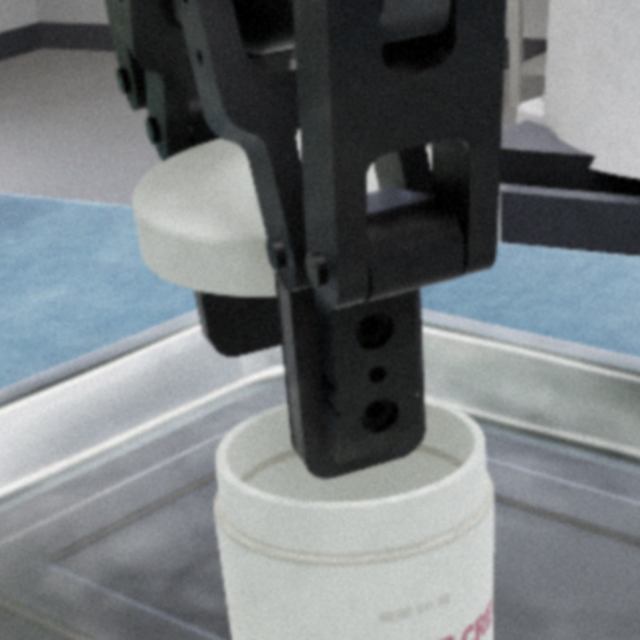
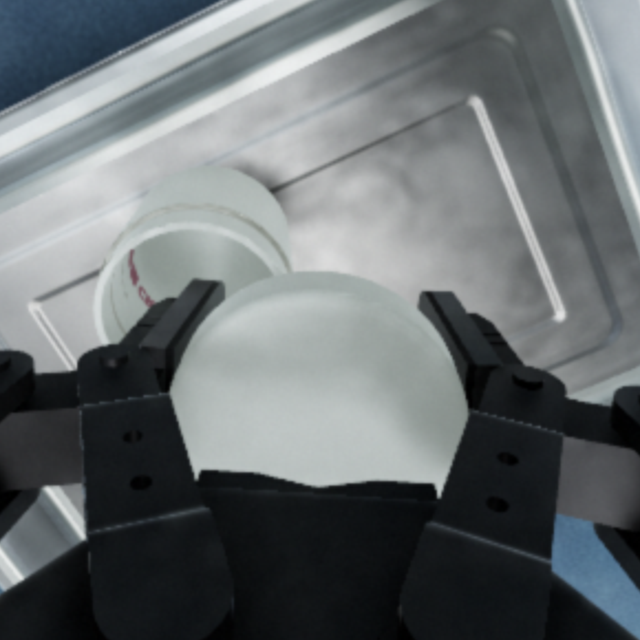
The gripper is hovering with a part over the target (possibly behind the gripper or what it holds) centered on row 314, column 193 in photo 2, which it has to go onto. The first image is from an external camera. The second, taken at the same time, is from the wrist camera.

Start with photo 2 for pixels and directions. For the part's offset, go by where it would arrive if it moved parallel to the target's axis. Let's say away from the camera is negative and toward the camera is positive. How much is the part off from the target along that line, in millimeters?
-1 mm
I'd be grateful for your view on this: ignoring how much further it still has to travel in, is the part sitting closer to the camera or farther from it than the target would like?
farther
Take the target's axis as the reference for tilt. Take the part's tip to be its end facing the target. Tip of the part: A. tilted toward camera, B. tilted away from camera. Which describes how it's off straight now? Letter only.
B
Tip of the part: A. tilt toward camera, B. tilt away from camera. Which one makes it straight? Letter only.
A
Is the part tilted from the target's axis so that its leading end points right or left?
right
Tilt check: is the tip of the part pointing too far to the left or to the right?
right
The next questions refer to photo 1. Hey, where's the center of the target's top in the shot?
[350, 444]
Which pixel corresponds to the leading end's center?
[293, 231]
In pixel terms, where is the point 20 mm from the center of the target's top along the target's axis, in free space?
[342, 333]
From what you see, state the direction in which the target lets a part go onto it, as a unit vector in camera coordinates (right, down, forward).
[0.06, 0.90, 0.42]
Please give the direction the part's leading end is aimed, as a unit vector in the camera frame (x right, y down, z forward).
[0.08, 0.85, 0.51]
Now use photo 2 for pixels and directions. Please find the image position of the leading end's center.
[316, 402]
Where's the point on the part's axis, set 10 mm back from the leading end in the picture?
[315, 434]
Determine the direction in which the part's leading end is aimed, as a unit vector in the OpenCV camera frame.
[0.05, -0.23, 0.97]
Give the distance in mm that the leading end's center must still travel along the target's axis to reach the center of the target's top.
30 mm
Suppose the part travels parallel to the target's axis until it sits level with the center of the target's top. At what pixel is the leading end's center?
[309, 323]
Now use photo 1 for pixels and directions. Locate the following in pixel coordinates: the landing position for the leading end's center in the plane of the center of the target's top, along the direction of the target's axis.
[306, 389]
